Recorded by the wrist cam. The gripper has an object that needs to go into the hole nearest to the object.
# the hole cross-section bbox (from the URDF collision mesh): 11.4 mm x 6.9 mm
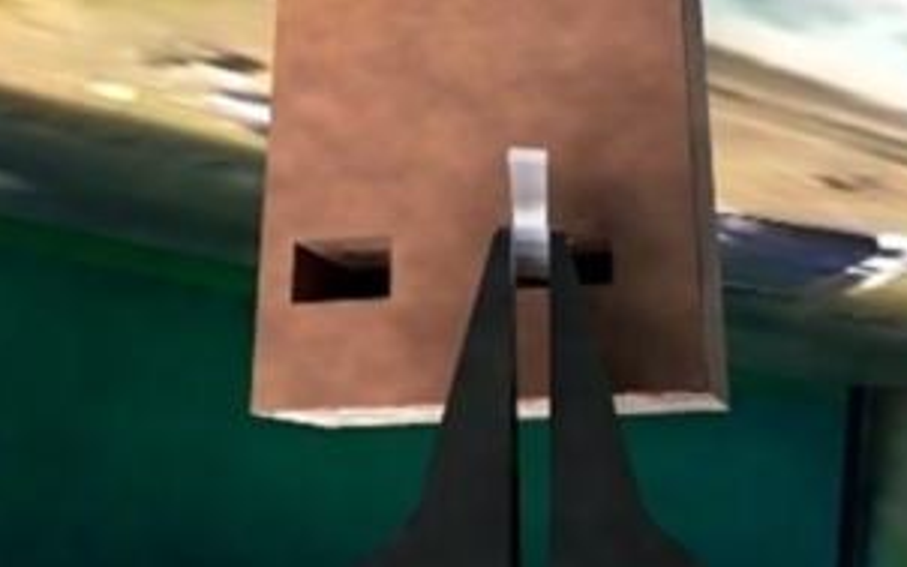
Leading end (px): [532, 264]
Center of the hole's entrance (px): [558, 254]
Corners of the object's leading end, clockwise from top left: [498, 250], [567, 254], [566, 279], [496, 274]
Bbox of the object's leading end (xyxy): [496, 250, 567, 279]
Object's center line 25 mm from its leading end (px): [527, 176]
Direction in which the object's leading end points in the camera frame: [-0.01, 0.43, 0.90]
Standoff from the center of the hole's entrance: 4.4 mm
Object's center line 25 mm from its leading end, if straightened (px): [457, 206]
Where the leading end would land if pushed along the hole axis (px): [542, 272]
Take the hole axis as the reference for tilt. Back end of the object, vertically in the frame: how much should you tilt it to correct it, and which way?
5°, down
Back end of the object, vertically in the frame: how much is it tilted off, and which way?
5°, up
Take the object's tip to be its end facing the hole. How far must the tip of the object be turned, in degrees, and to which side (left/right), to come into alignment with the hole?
13 degrees, right
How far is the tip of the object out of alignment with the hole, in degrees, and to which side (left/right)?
13 degrees, left
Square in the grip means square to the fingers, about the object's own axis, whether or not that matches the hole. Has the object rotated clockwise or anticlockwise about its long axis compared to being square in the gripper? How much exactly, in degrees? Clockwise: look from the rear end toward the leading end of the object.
Clockwise, 5°
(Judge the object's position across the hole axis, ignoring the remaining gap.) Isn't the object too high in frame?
No
